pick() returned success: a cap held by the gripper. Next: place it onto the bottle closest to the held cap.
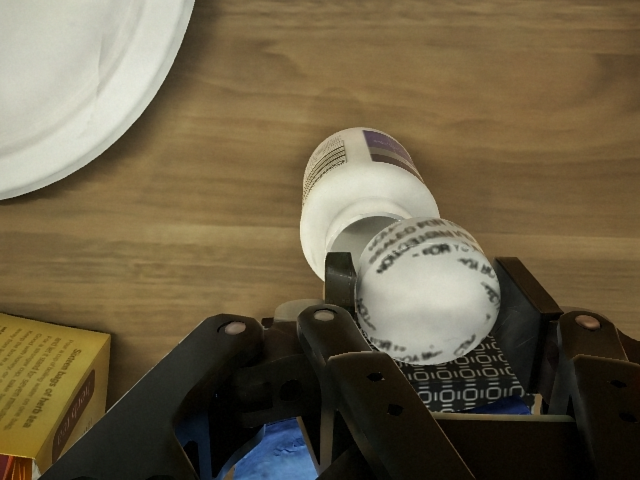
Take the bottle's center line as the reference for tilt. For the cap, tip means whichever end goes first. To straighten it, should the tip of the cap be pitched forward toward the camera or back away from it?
The tip should be pitched back away from the camera.
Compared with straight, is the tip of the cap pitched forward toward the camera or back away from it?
The tip is pitched forward toward the camera.
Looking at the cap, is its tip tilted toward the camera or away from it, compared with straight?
toward
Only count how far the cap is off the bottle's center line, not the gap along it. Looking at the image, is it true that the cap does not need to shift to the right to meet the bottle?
Yes
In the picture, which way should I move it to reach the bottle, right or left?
left
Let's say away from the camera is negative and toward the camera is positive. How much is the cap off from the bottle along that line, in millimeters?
-6.7 mm
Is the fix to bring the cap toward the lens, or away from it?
Toward the lens, 6.7 mm.
